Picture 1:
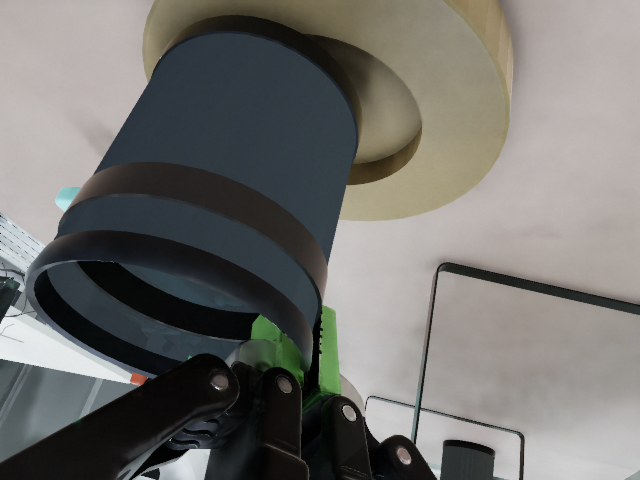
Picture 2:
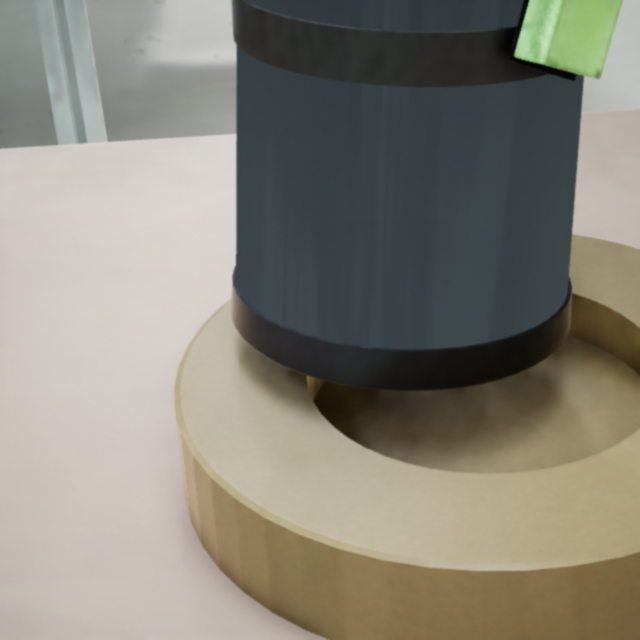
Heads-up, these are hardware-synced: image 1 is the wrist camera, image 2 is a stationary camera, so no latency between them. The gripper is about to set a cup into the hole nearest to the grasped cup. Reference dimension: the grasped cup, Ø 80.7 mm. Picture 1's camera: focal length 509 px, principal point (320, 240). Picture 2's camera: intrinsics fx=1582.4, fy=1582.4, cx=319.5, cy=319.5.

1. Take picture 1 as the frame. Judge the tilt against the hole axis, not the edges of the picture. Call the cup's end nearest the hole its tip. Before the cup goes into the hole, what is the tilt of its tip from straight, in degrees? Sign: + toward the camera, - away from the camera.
-7°

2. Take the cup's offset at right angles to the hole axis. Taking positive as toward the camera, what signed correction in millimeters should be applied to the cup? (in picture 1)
-2.1 mm

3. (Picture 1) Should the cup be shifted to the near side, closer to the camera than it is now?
No

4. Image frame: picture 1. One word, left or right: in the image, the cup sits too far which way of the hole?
left
